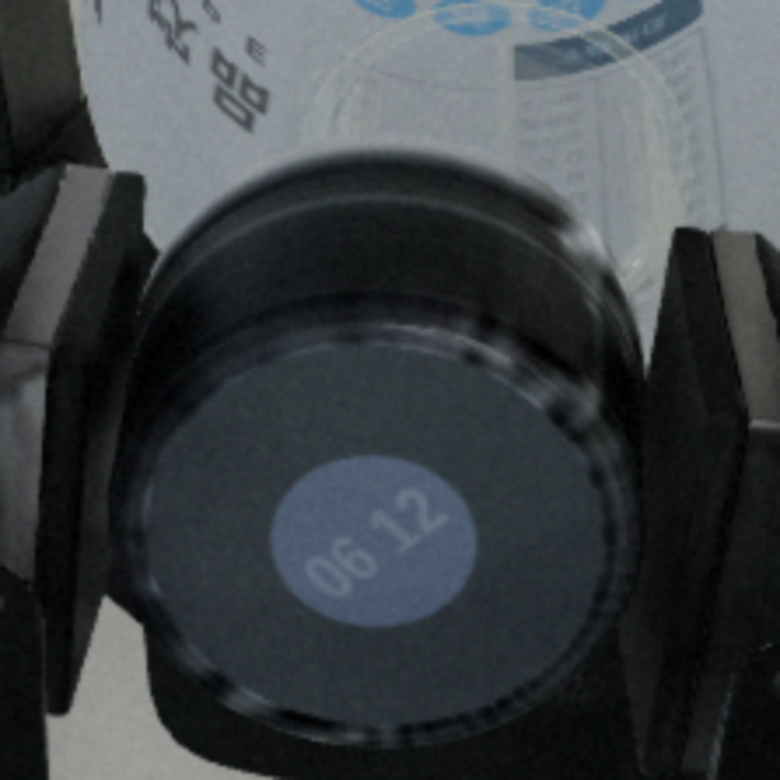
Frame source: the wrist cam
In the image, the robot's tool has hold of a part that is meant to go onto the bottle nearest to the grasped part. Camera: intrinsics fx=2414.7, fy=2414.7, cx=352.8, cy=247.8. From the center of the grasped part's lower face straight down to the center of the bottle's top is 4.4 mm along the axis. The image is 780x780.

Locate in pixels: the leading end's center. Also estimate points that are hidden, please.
x=388, y=362

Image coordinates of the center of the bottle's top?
x=492, y=332

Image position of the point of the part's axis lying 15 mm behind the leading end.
x=378, y=493

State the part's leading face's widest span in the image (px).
506 px

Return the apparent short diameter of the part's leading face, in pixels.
438 px

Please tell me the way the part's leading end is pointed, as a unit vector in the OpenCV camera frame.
[0.05, -0.46, 0.89]

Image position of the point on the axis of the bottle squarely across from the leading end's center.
x=491, y=373

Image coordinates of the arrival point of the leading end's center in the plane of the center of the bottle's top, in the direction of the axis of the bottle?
x=390, y=320

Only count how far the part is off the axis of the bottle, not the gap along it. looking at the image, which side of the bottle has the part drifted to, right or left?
left

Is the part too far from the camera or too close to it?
Too close to the camera, by 1 mm.

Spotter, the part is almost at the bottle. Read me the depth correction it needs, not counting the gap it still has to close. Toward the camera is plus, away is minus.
-1 mm

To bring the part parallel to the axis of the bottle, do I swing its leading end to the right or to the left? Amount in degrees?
0°

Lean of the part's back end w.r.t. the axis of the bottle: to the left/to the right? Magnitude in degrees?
0°

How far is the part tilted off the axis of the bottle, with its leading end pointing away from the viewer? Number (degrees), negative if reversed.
6
